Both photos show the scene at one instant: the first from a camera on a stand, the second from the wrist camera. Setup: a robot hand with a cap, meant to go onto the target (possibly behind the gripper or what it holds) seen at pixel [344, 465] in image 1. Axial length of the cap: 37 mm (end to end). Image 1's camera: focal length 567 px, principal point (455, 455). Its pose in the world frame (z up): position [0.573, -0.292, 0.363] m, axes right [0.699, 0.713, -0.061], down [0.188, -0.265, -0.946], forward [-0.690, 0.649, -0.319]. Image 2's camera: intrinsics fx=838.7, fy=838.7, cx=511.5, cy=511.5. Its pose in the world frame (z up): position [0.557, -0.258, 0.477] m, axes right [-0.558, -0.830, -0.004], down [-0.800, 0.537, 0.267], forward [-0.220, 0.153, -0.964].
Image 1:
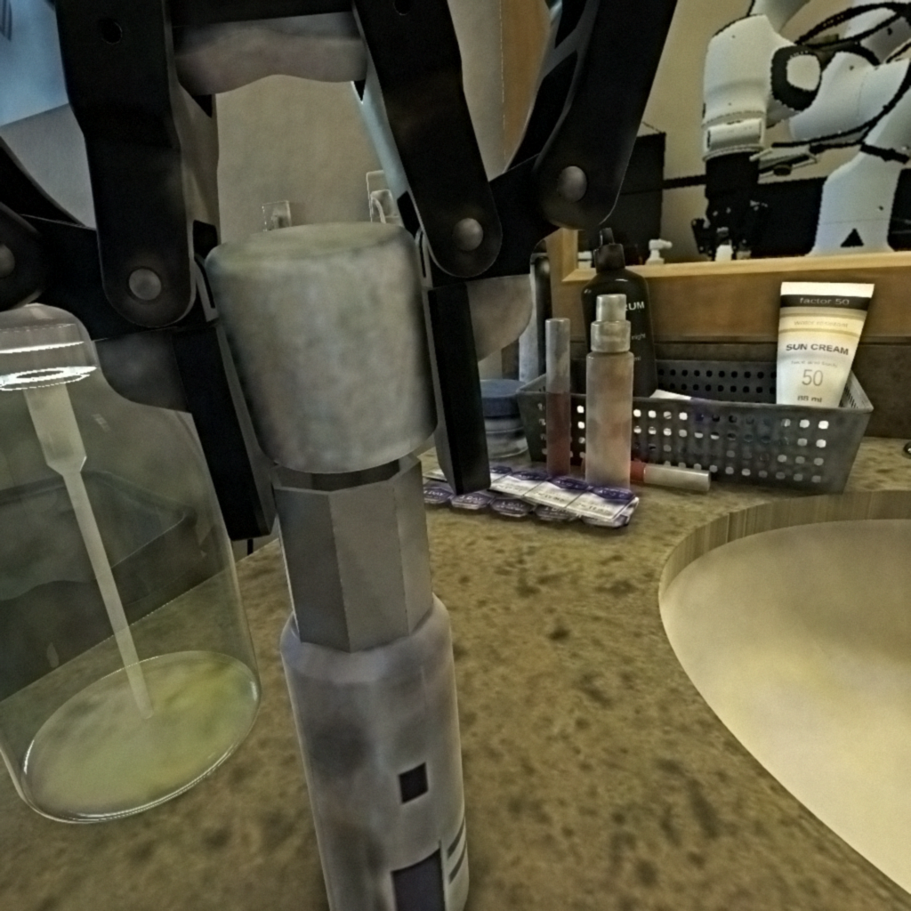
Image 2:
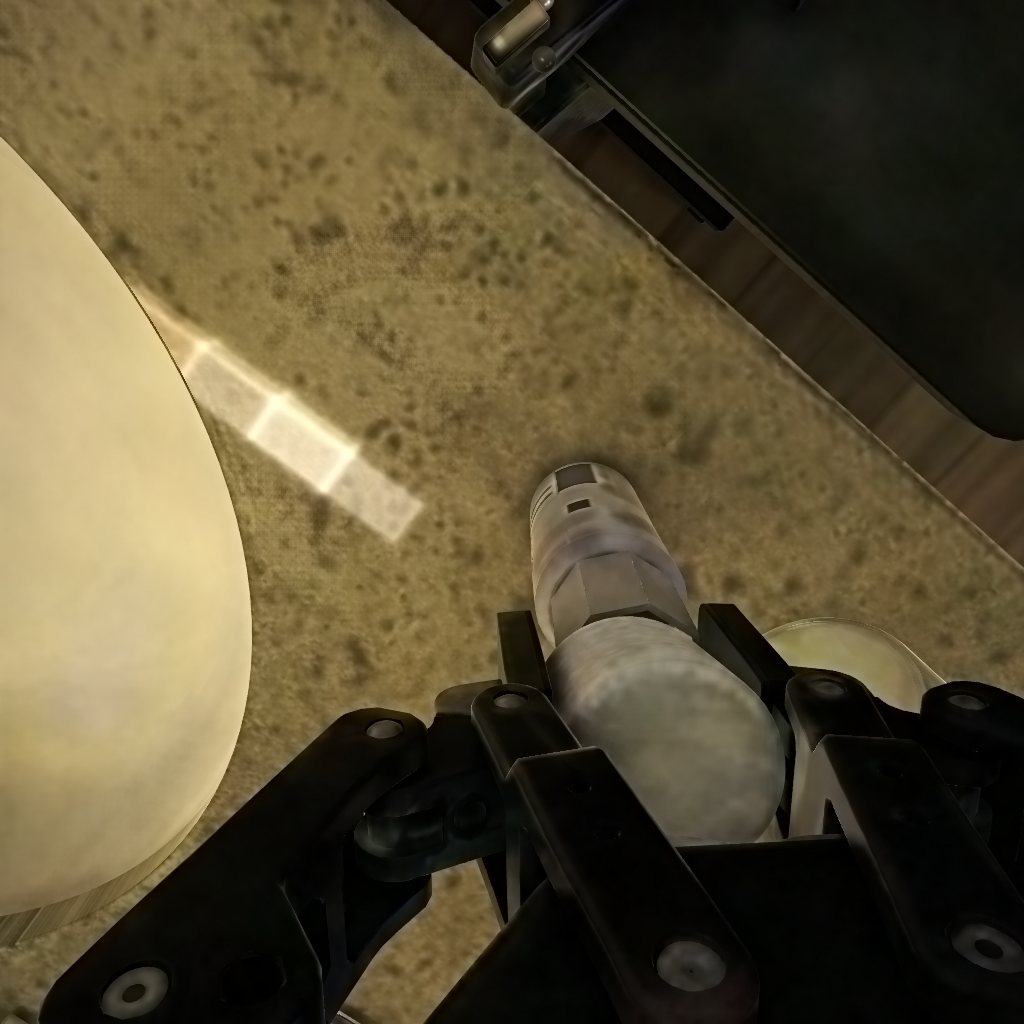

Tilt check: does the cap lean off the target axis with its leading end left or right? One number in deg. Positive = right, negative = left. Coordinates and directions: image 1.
4
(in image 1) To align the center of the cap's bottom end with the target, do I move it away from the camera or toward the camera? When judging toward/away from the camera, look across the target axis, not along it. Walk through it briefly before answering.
Image 1: leading end at (351, 430), target at (344, 465)
Image 2: leading end at (624, 703), target at (632, 673)
Let g be the gap along the axis, d the offset away from image 1's camera, and s the offset to the right in image 1
s ≈ 2.3 mm
In image 1 it looks 6.7 mm out along the axis: 0.95 g + 0.32 d = 6.7
In image 2 it looks 4.9 mm out along the axis: 0.46 g + 0.86 d - 0.24 s = 4.9
Solving: g = 6.0 mm, d = 3.1 mm
=> toward
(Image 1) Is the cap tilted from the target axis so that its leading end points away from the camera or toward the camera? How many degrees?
away, 12 deg
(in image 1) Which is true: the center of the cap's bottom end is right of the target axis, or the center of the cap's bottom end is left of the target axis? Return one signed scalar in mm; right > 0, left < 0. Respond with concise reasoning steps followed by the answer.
Leading end at (351, 430), target at (344, 465)
Gap along the axis ≈ 6.0 mm
Pushed straight on, it lands at (355, 459)
Its miss has a component of 11.9 px right
Scale that way ≈ 5.1 px/mm
Offset = 11.9 / 5.1 = 2.3 mm
=> 2.3
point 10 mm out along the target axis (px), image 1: (337, 416)
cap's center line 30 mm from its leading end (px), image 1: (321, 277)
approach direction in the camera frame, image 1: [0.06, 0.95, 0.32]
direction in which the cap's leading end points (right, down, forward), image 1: [0.08, 0.85, 0.52]
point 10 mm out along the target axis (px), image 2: (640, 698)
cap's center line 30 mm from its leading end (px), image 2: (661, 757)
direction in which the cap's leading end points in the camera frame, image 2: [-0.05, -0.05, 1.00]
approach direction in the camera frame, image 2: [0.00, -0.27, 0.96]
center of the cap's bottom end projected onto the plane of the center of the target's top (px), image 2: (620, 688)
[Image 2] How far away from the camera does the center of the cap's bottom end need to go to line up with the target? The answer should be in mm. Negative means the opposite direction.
-2.4
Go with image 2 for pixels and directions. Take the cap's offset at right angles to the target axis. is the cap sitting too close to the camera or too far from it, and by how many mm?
too far from the camera, 2.4 mm
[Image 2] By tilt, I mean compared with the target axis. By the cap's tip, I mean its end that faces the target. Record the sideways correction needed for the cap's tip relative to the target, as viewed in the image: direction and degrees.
Right, 7°
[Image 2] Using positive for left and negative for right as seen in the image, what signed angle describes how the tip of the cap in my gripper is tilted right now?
7°
